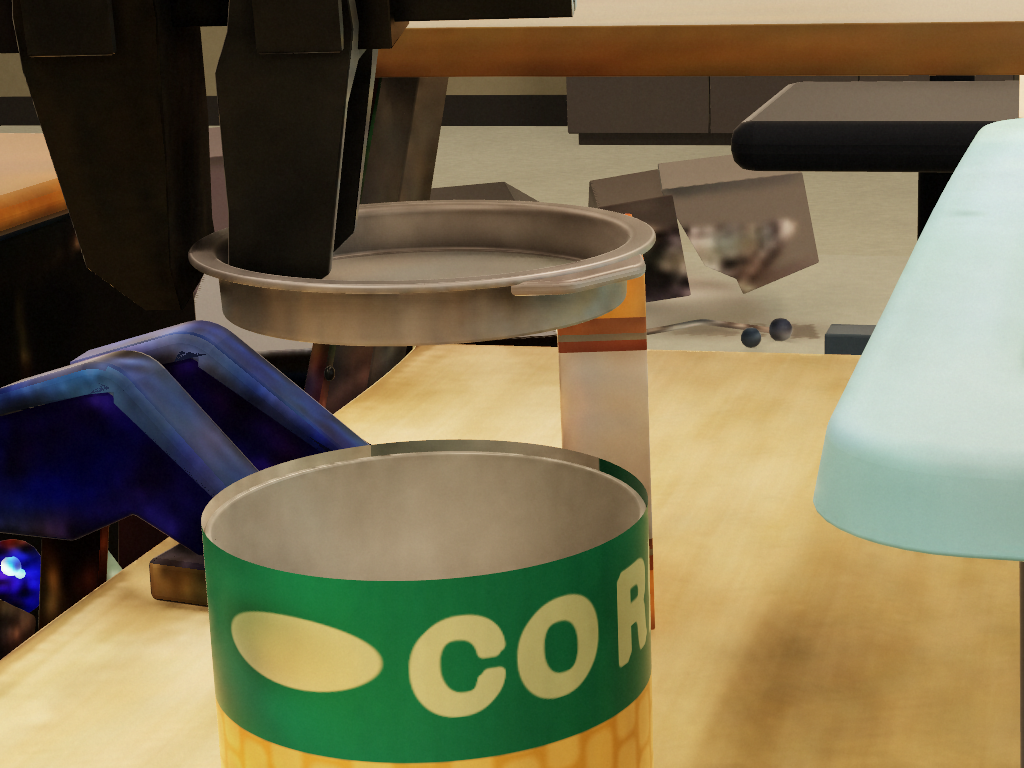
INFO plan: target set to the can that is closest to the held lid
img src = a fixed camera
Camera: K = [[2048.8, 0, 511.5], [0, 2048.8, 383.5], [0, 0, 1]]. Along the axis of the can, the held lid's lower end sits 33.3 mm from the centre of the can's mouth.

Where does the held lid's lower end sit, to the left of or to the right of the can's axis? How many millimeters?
Right, 1 mm
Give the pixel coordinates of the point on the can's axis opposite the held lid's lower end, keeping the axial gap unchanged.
(414, 293)
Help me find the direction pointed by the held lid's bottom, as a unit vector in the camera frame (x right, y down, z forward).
[0.03, 0.97, 0.25]
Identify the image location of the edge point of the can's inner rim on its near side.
(429, 590)
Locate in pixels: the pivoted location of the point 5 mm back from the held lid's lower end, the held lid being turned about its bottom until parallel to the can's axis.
(422, 265)
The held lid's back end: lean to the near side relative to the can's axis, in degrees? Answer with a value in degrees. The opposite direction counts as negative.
-1
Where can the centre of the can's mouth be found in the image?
(426, 515)
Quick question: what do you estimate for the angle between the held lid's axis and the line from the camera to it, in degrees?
78°
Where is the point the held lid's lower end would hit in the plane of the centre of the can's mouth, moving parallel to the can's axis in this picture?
(435, 525)
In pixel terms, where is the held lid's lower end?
(424, 299)
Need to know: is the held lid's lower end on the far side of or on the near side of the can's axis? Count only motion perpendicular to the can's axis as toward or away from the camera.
Near side
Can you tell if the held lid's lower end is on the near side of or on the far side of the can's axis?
Near side
